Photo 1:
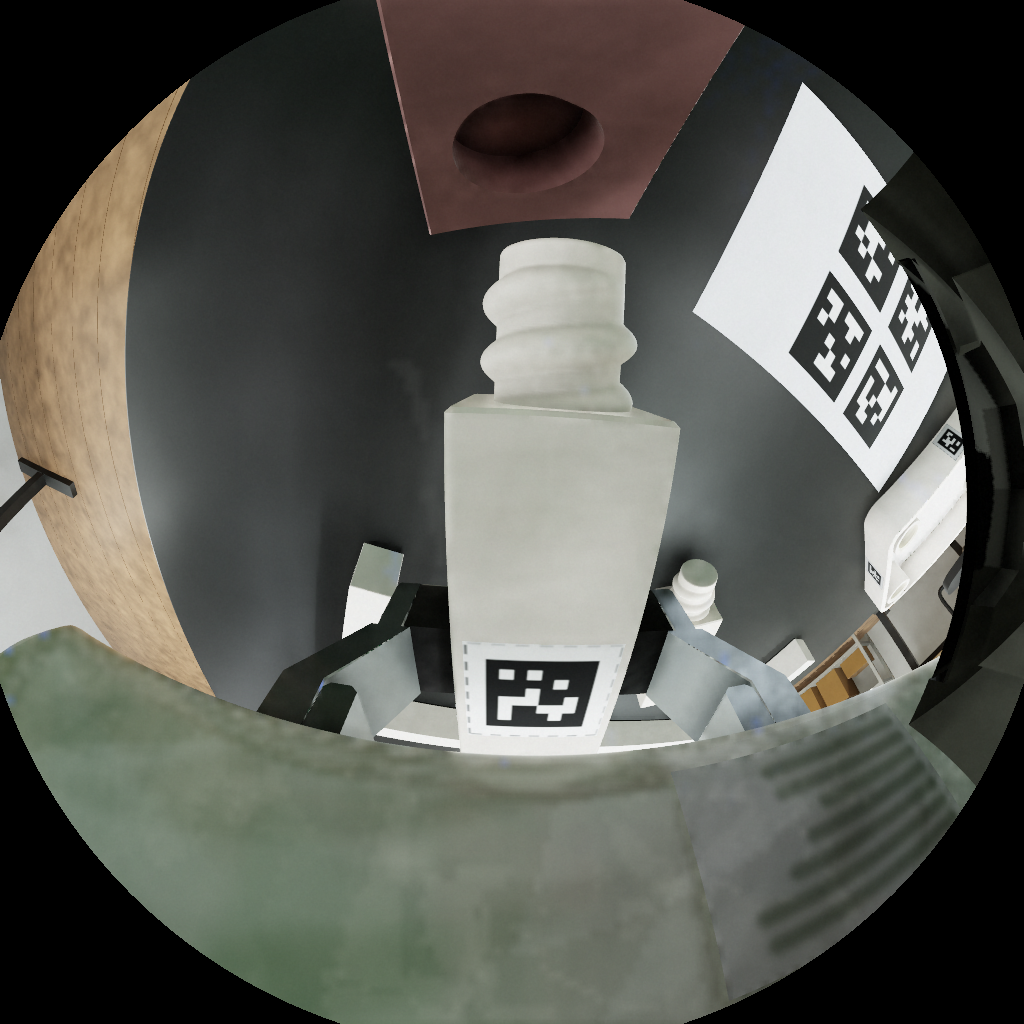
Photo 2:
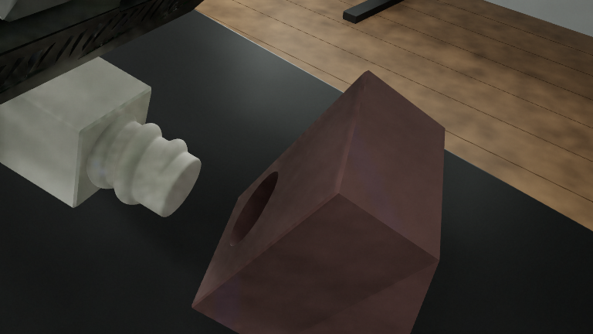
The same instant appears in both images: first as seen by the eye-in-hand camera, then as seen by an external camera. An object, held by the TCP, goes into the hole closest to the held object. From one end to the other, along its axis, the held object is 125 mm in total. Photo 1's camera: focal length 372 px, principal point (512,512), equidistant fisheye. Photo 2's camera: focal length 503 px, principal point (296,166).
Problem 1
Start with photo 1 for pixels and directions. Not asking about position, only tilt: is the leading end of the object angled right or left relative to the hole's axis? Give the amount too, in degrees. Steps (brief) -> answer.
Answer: Leading end at (562,257)
50 mm back along its center line: (545,539)
If it were straight, that would be at (628,560)
The difference has a component of 85.9 px left
At about 5.85 px/mm, that's 85.9 / 5.85 = 14.7 mm
Its back end leans asin(14.7 / 50) = 17° that way, so its leading end points right
Answer: right, 17°

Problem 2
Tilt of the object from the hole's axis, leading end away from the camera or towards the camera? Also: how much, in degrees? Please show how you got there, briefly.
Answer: If it were straight, the object would be seen about 59° from end-on
It's seen about 72° from end-on
Its back end leans 72 - 59 = 13° away from the camera, so its leading end points towards the camera
Answer: towards, 13°

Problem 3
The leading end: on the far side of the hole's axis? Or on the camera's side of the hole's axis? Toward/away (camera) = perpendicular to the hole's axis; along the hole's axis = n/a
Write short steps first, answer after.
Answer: Photo 1: leading end at (562,257), hole at (531,146)
Photo 2: leading end at (182,188), hole at (253,207)
Let g be the gap along the axis, d the offset away from photo 1's camera, and s the offset to the right in photo 1
s ≈ -1.2 mm
In photo 1 it looks 19.8 mm out along the axis: 0.66 g + 0.75 d + 0.01 s = 19.8
In photo 2 it looks 21.3 mm out along the axis: 0.97 g + 0.12 d - 0.19 s = 21.3
Solving: g = 20.7 mm, d = 8.2 mm
Answer: far side

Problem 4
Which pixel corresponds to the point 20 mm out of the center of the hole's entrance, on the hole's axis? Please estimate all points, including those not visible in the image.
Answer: (561,226)

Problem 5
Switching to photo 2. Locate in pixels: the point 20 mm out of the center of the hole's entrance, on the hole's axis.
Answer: (197,172)

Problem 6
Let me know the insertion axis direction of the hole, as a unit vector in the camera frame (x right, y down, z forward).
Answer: [0.81, 0.54, 0.25]

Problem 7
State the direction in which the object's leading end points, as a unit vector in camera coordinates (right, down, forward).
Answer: [0.86, 0.50, -0.10]

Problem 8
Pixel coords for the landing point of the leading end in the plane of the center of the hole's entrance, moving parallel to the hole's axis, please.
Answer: (239,223)

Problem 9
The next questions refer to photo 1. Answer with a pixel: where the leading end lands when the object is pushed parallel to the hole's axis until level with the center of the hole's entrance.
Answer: (535,176)

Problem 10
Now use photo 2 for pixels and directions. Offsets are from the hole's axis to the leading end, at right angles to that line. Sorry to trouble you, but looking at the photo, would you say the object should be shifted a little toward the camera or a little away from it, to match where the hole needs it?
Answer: toward

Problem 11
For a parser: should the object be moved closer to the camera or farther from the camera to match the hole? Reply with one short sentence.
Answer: It should be moved closer to the camera.
